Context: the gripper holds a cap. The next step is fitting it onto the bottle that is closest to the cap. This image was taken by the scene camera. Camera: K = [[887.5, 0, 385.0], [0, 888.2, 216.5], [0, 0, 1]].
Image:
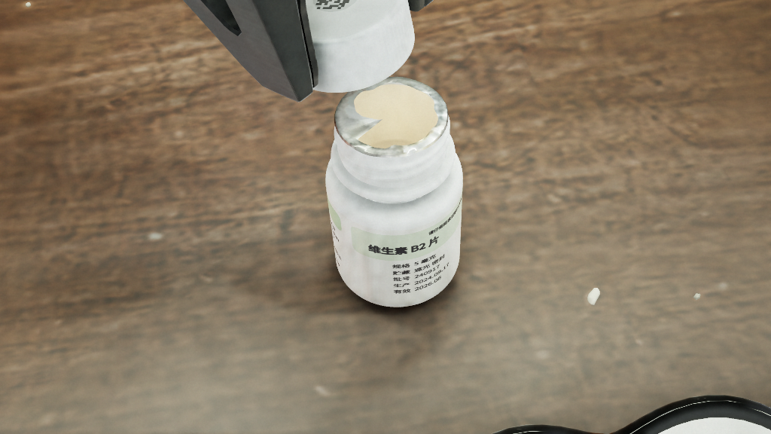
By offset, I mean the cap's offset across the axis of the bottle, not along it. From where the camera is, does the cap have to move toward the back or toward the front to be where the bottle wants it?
front

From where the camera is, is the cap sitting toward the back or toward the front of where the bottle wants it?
back

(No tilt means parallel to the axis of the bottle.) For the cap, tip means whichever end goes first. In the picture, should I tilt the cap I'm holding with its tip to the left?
Yes

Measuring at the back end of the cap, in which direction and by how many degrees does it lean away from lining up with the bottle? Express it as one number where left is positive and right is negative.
+7°

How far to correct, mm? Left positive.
-7.4 mm
